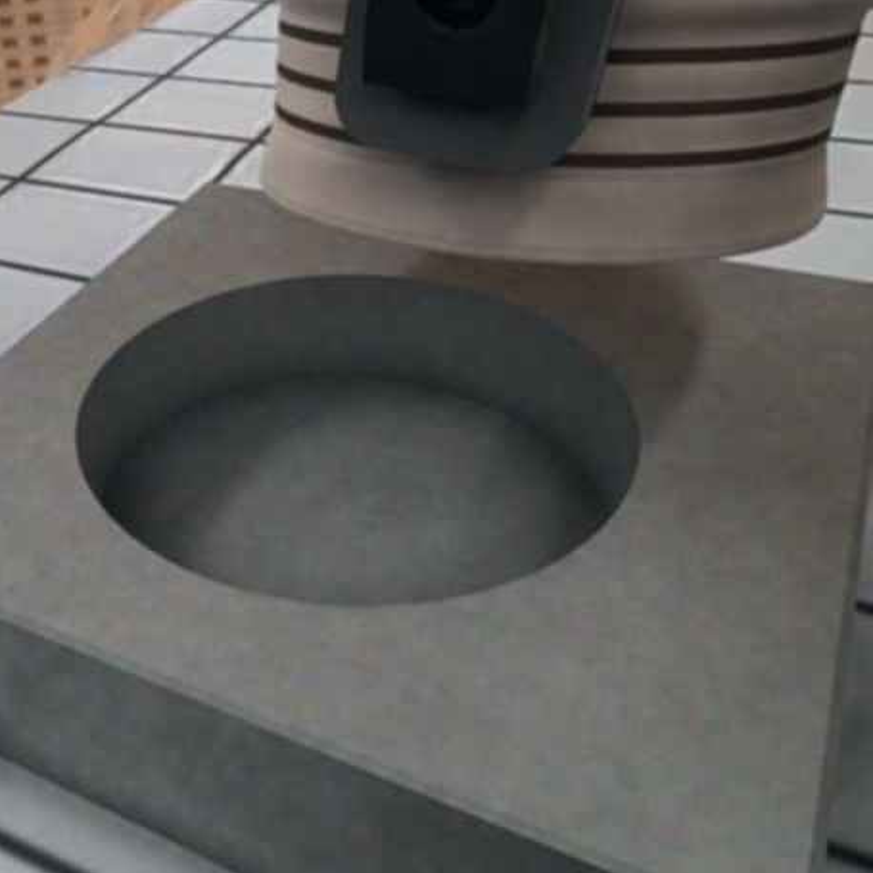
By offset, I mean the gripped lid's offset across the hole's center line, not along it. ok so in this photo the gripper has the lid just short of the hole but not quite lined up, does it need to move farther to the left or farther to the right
farther to the left
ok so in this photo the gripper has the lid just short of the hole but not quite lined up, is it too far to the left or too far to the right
too far to the right
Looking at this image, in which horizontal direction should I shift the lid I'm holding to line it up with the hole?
To the left.
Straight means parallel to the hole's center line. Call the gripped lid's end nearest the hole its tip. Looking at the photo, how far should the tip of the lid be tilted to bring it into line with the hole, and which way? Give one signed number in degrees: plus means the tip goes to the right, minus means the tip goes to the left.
2.1°
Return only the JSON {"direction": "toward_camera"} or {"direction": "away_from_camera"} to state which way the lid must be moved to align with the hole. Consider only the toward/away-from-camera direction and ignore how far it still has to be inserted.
{"direction": "toward_camera"}
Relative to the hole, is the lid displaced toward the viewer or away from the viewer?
Away from the viewer
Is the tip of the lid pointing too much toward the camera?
Yes
